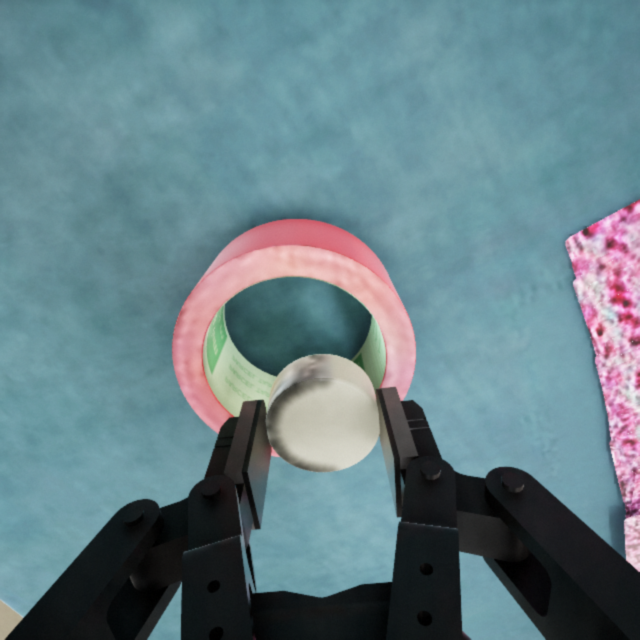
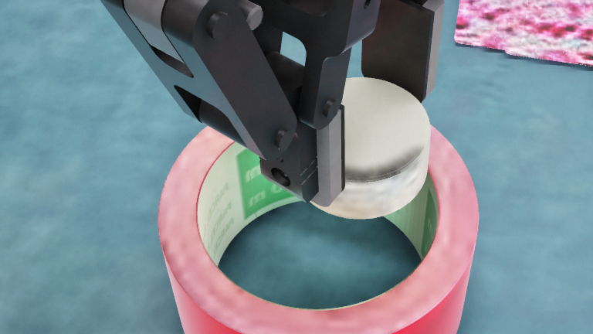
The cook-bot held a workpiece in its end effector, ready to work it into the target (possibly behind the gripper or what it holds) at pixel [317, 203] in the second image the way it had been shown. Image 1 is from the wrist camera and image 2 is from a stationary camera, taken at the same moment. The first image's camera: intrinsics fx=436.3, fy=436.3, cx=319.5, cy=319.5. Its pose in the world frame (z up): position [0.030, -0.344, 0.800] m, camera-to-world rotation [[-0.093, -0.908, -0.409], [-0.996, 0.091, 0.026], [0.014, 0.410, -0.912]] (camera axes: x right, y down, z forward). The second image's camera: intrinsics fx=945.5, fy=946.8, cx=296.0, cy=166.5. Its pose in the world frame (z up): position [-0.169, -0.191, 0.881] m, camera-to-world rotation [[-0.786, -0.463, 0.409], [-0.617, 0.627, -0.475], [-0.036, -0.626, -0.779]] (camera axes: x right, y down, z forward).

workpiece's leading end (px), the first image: [322, 399]
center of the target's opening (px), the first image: [294, 364]
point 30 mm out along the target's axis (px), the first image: [291, 407]
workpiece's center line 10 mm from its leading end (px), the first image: [322, 414]
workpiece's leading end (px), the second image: [359, 166]
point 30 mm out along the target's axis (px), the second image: [315, 141]
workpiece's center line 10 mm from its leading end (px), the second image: [359, 144]
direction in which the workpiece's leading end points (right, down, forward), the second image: [0.05, 0.63, 0.77]
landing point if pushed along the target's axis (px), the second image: [358, 195]
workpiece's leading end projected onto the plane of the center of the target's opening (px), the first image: [321, 379]

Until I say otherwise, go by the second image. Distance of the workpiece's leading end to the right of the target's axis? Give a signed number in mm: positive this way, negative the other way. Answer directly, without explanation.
+12.9

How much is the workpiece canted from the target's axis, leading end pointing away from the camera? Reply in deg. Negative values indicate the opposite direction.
-1

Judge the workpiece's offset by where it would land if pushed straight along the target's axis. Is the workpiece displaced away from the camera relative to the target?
Yes

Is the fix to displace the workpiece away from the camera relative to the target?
No

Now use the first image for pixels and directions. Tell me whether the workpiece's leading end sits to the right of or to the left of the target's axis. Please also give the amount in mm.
11.2 mm right

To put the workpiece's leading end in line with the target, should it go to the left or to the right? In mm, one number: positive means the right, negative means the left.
-11.2
